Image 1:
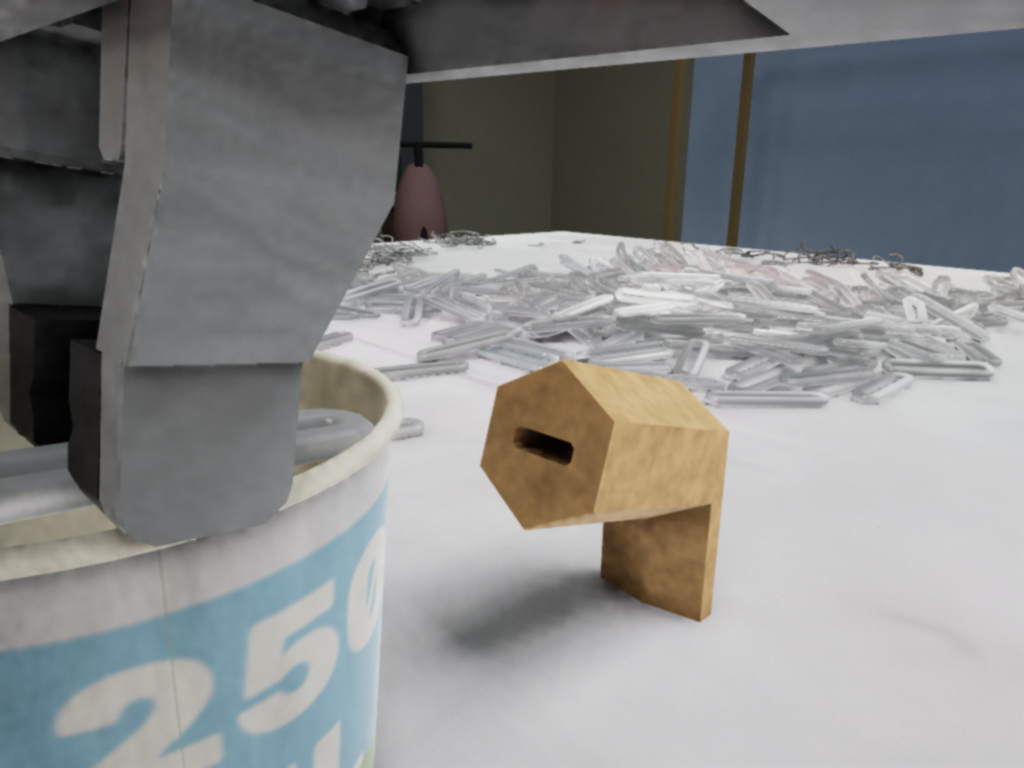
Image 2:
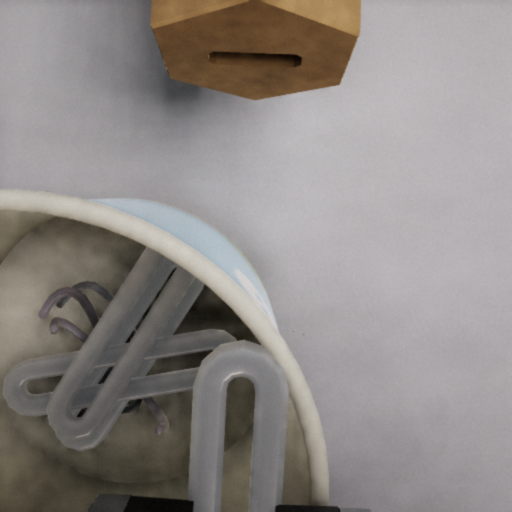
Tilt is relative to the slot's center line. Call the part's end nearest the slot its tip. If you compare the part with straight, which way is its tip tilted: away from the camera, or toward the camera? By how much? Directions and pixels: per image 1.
Toward the camera, 3.7 degrees

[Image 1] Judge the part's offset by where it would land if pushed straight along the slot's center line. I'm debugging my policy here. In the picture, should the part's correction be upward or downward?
Downward

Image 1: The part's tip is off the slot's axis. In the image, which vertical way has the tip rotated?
Up

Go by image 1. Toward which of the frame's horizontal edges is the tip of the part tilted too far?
Toward the top edge

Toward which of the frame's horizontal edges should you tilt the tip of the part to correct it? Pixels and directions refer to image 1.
Toward the bottom edge
